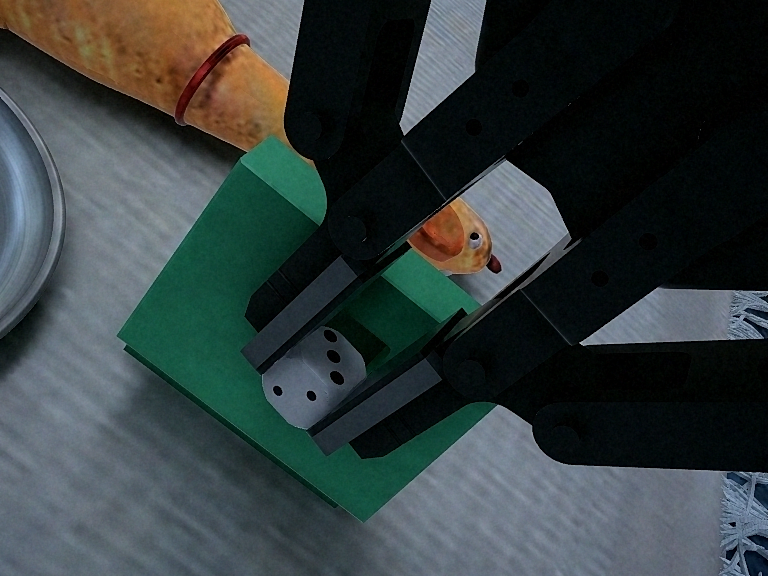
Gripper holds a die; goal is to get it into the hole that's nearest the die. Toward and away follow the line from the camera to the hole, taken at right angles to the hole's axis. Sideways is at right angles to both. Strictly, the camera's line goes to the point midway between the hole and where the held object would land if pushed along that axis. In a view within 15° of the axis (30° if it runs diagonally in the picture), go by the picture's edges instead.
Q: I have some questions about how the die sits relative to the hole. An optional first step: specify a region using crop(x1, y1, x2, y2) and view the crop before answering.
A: crop(190, 210, 440, 460)
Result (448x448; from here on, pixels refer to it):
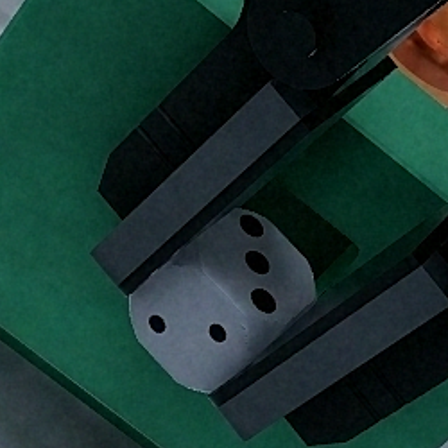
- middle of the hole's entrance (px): (253, 250)
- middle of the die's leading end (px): (257, 273)
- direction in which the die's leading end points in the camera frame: [0.45, -0.32, 0.83]
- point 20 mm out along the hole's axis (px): (208, 332)
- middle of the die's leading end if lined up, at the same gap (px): (233, 287)
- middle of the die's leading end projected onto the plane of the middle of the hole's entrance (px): (276, 236)

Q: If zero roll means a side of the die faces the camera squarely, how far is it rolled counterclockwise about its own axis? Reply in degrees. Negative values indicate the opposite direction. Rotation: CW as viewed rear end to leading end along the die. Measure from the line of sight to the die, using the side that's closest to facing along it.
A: 7

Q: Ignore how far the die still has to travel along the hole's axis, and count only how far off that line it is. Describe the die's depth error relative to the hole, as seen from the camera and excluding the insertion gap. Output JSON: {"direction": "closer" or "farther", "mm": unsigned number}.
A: {"direction": "closer", "mm": 4}

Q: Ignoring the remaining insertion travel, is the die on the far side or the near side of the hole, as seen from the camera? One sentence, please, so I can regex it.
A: It is on the near side.

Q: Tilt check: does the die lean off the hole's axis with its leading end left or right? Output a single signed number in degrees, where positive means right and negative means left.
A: 15

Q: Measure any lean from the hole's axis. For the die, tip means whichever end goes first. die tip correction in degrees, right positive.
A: -15

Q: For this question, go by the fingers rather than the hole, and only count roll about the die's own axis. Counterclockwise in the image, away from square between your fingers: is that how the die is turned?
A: Yes

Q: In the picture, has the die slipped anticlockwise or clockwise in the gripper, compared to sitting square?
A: anticlockwise

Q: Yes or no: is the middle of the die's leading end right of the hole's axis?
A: yes

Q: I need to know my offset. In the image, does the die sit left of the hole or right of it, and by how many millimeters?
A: Right of it, 2 mm
